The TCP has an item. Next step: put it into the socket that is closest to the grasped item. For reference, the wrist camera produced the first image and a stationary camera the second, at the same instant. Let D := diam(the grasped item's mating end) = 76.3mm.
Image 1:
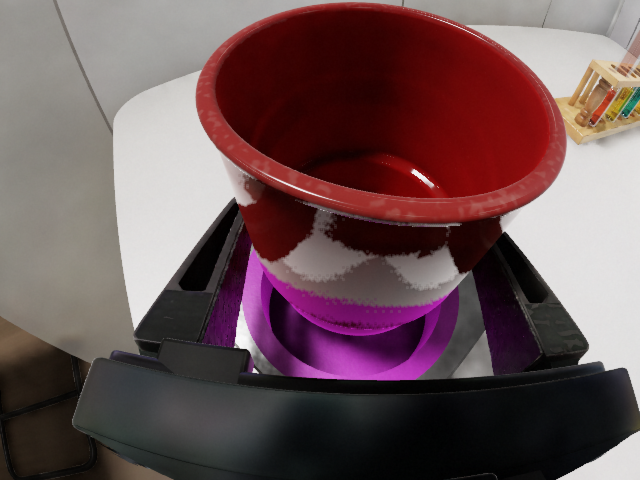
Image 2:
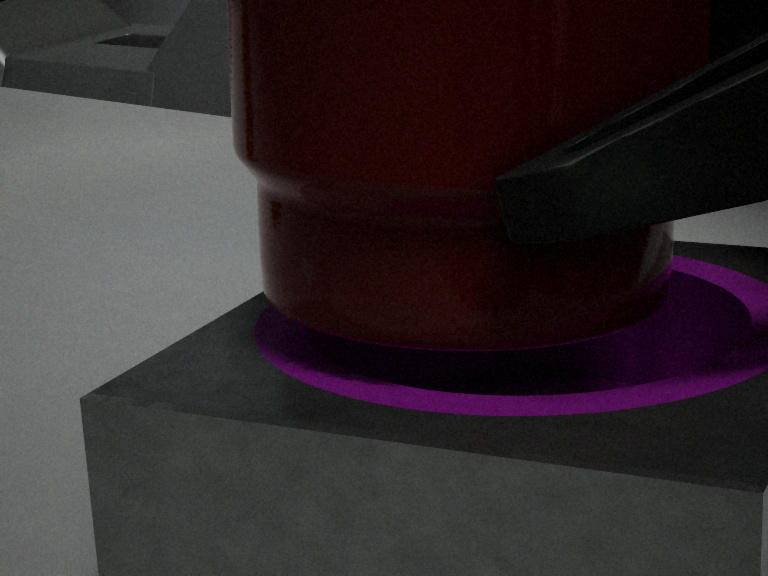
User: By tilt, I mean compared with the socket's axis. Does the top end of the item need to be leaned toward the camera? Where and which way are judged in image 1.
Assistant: No

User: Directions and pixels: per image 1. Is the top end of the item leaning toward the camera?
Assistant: Yes

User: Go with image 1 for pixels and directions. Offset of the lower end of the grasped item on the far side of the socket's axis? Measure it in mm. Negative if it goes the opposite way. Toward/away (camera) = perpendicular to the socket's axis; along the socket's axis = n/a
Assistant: +10.5

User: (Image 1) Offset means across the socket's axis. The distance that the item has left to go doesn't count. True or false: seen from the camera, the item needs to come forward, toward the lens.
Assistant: True
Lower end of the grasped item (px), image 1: [357, 256]
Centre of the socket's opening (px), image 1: [352, 284]
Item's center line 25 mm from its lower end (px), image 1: [363, 223]
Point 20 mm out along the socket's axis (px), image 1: [357, 261]
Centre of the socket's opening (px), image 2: [523, 315]
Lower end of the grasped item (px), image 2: [464, 289]
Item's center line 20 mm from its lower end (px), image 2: [465, 175]
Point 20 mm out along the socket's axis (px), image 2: [521, 203]
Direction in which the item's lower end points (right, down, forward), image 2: [0.01, 0.96, 0.28]
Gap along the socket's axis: 5.7 mm
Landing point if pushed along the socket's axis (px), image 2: [465, 321]
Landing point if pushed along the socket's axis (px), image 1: [355, 262]
